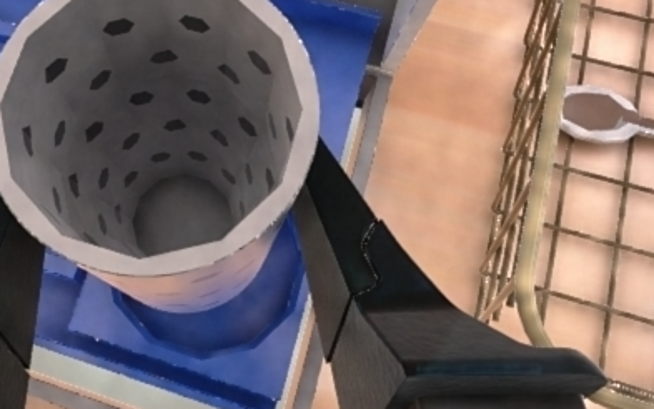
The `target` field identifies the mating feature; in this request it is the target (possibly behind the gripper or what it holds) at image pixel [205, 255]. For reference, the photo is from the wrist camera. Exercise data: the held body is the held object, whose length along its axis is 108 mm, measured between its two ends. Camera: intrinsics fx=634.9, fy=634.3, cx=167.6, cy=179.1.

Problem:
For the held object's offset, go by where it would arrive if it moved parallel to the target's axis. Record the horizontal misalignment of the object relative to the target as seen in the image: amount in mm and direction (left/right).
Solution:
7 mm left

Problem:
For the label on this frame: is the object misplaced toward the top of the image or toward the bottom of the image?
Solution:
Top

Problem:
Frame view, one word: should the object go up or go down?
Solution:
down

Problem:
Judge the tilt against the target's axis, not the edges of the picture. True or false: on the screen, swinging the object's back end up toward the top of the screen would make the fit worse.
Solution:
False

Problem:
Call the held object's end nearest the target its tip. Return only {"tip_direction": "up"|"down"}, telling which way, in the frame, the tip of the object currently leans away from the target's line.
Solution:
{"tip_direction": "up"}

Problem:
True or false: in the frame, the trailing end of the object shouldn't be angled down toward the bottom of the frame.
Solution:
True
